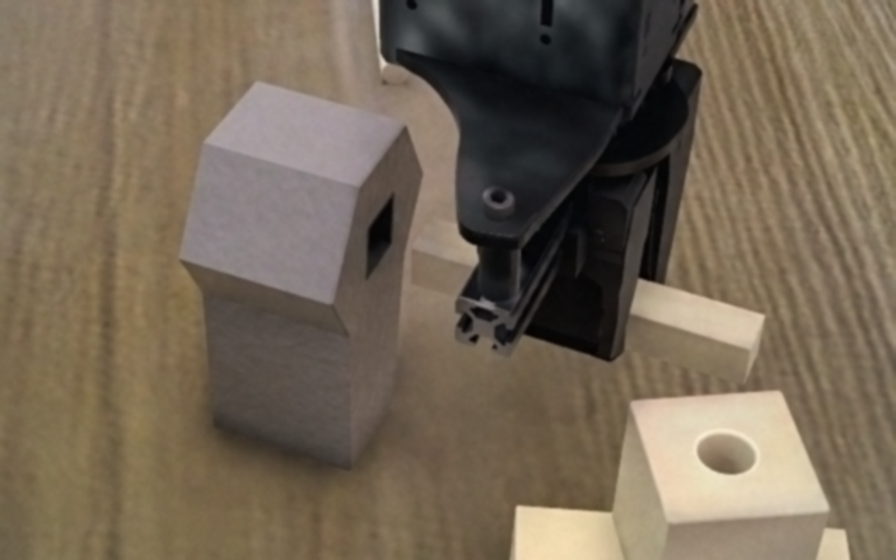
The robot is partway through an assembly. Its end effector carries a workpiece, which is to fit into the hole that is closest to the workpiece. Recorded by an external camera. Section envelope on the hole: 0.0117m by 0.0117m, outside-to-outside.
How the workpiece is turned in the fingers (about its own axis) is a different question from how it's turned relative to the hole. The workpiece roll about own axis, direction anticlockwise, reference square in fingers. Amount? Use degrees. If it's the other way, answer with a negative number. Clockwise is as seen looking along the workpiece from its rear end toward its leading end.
-1
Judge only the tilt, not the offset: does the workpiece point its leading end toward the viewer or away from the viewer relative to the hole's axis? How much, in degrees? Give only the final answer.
away, 1°
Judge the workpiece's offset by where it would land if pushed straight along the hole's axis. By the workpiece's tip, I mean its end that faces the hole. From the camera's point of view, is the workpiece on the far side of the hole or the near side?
The far side
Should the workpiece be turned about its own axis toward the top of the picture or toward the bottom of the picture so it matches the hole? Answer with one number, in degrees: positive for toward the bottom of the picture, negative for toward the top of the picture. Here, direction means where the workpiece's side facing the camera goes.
-4
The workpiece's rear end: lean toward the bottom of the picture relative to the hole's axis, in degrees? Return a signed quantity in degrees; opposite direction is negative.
0
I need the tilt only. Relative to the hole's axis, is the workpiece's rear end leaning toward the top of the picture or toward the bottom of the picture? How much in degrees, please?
0°
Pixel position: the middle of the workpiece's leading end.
[420, 250]
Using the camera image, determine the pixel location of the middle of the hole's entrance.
[380, 235]
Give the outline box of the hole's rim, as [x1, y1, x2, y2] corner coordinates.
[367, 196, 392, 275]
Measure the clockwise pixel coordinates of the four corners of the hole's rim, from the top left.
[392, 196], [390, 242], [367, 275], [369, 229]
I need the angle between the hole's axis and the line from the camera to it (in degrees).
73°
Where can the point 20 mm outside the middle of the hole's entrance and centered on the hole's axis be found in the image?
[474, 263]
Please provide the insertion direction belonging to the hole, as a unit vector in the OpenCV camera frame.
[-0.93, -0.27, 0.25]
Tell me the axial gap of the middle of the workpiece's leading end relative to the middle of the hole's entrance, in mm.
8.0 mm
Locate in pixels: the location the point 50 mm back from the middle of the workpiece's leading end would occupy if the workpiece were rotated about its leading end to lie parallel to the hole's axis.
[661, 320]
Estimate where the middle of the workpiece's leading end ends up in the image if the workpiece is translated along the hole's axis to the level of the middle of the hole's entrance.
[383, 239]
